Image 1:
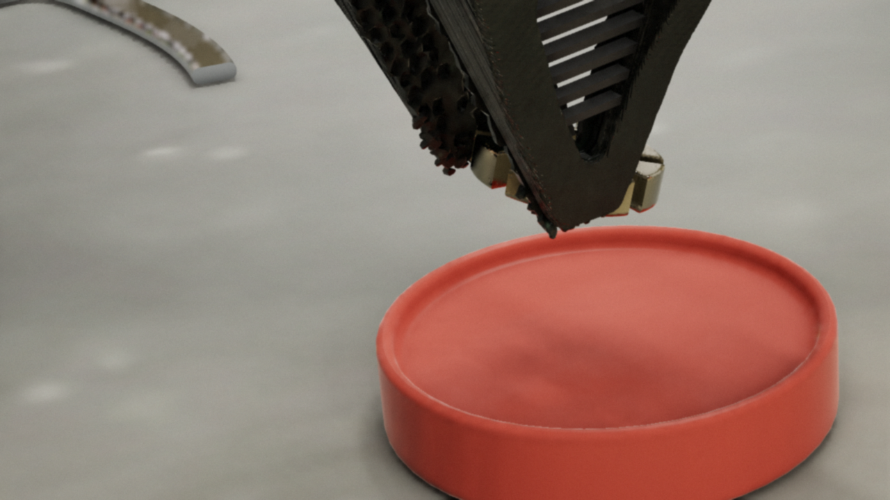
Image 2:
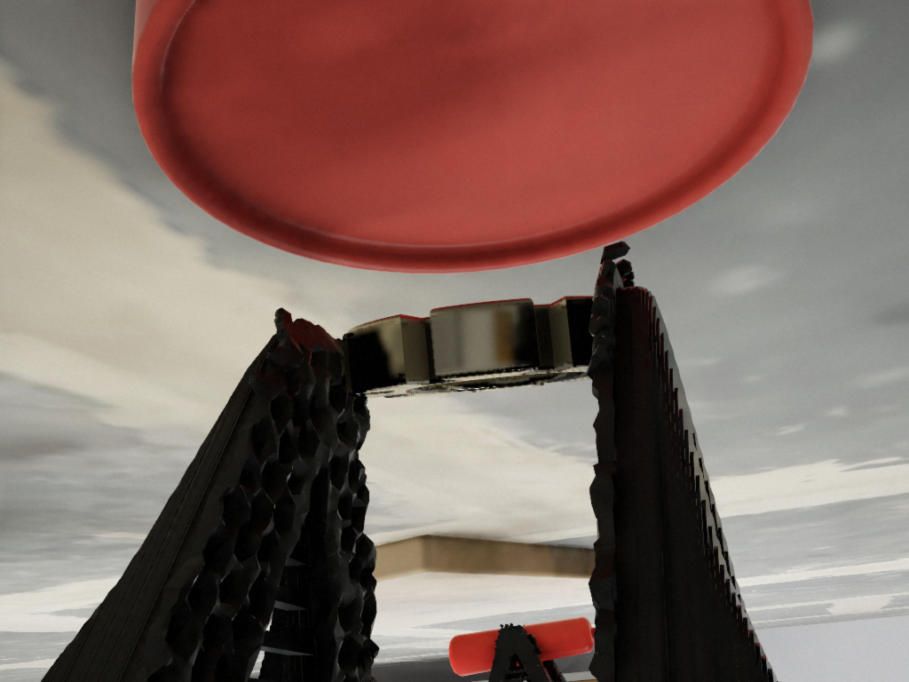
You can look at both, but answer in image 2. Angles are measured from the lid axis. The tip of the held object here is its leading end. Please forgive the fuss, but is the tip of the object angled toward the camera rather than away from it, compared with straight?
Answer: Yes
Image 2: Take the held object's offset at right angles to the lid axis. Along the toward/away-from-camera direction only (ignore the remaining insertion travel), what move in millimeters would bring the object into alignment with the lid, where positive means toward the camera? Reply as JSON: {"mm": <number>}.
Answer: {"mm": -6.5}
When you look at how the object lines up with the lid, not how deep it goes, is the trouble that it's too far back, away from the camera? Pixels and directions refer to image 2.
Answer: No
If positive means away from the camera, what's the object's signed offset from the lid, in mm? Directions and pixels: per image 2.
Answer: -6.5 mm
